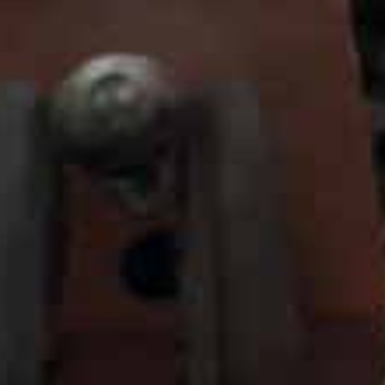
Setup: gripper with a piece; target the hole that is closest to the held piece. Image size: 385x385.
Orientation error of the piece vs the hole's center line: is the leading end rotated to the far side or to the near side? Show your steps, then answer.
If it were straight, the piece would be seen about 38° from end-on
It's seen about 30° from end-on
Its tail end leans 38 - 30 = 8° to the near side, so its leading end points to the far side
Final answer: far side
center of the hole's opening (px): x=159, y=265
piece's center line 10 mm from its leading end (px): x=122, y=129
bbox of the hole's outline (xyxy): [122, 234, 196, 297]
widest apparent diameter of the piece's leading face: 63 px
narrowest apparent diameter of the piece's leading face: 54 px
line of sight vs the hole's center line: 34 degrees
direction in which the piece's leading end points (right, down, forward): [0.13, 0.49, 0.86]
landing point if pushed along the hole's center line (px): x=157, y=266
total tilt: 9 degrees
